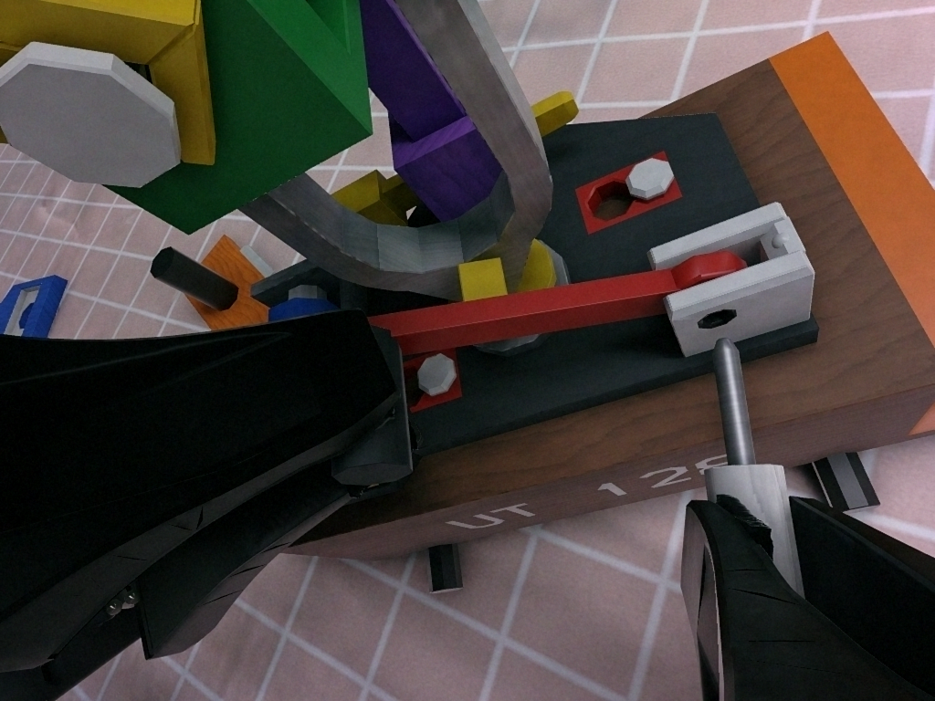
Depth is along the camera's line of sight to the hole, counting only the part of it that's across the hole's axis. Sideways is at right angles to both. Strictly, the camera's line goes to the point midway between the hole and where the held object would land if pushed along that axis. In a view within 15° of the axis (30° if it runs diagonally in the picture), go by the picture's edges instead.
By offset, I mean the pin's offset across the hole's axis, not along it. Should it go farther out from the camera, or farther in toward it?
Farther out from the camera, 2.3 mm.
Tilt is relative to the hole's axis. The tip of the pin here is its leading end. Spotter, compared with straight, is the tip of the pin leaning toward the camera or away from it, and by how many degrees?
Toward the camera, 6°
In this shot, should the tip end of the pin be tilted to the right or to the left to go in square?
It should be tilted to the left.
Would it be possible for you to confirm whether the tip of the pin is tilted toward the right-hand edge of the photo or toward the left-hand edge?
It is tilted toward the right-hand edge.
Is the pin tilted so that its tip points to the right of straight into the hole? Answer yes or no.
yes
